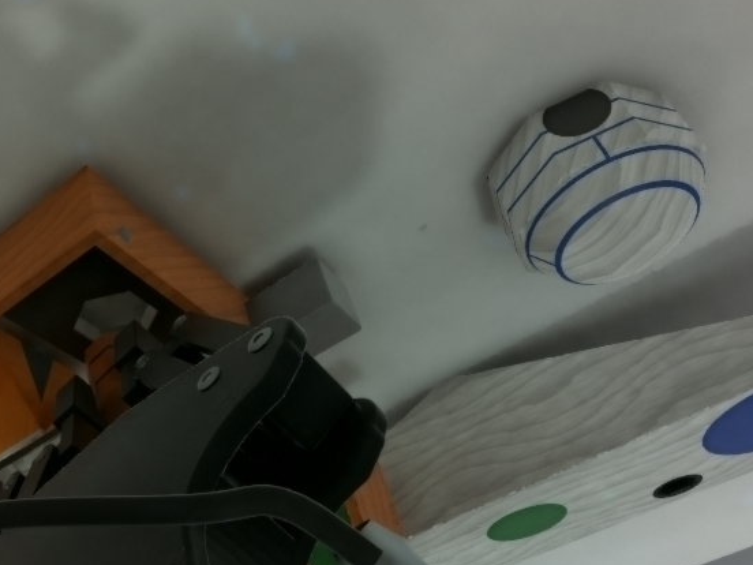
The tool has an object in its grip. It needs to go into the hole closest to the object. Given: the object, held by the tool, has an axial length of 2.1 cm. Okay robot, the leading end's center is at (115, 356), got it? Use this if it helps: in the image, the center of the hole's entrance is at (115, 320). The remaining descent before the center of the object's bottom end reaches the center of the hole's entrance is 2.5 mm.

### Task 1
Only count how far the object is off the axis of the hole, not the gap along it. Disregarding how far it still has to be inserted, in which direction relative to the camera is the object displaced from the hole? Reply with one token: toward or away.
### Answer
away
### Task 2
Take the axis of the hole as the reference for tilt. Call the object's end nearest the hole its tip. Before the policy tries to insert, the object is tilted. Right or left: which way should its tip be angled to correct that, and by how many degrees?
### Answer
Right, 6 degrees
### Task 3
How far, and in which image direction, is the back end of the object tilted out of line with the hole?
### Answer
6° to the right
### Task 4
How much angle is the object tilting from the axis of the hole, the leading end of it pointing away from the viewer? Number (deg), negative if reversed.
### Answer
17
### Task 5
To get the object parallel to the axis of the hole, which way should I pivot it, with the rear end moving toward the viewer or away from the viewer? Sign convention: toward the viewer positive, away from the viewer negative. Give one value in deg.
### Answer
-17
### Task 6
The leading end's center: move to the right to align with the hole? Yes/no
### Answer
yes
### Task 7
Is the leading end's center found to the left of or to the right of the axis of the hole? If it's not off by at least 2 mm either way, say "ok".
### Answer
ok
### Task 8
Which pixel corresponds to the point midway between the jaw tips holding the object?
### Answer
(121, 374)
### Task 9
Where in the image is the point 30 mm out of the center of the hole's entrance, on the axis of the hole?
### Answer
(131, 425)
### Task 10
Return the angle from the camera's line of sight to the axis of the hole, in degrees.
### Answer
49
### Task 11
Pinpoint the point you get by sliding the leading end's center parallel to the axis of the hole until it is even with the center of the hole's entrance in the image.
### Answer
(114, 348)
